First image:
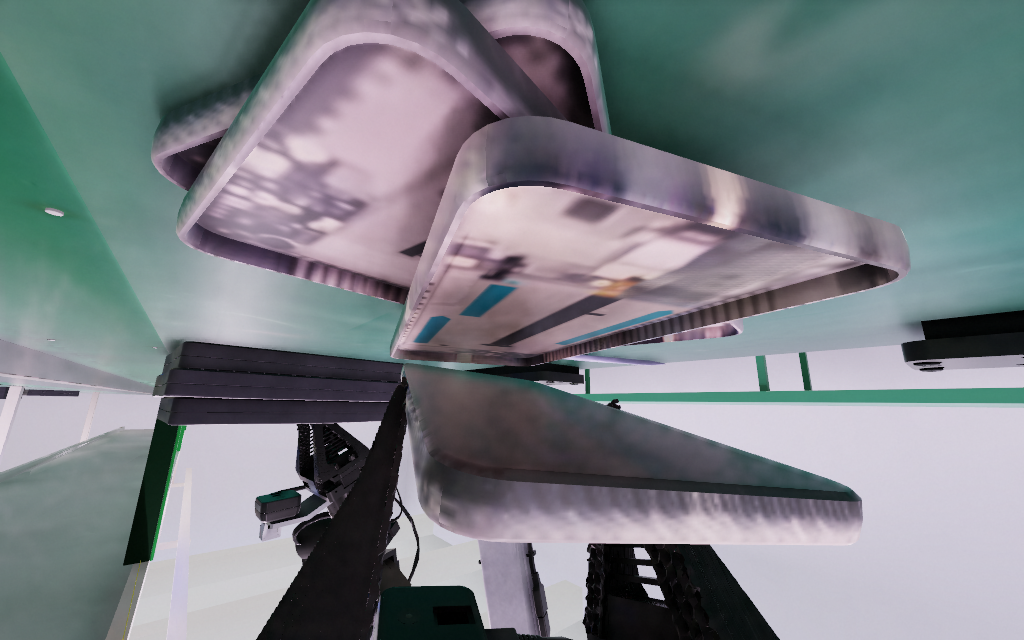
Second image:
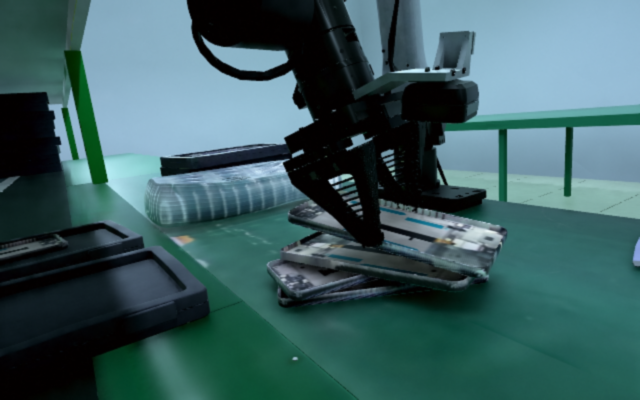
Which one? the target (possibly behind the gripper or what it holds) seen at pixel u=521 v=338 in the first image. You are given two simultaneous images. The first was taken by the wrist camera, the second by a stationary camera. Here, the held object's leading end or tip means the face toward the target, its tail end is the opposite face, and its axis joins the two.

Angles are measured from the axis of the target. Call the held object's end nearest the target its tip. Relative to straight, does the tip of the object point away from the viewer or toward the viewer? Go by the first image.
toward

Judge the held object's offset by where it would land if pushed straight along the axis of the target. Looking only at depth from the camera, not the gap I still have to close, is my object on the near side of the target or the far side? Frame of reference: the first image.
It's on the far side.

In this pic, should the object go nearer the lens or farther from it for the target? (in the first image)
Nearer

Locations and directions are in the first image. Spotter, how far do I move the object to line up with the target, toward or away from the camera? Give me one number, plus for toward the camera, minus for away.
+12 mm

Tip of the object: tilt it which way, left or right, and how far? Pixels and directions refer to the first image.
8.4° to the left

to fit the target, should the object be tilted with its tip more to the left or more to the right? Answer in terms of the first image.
left
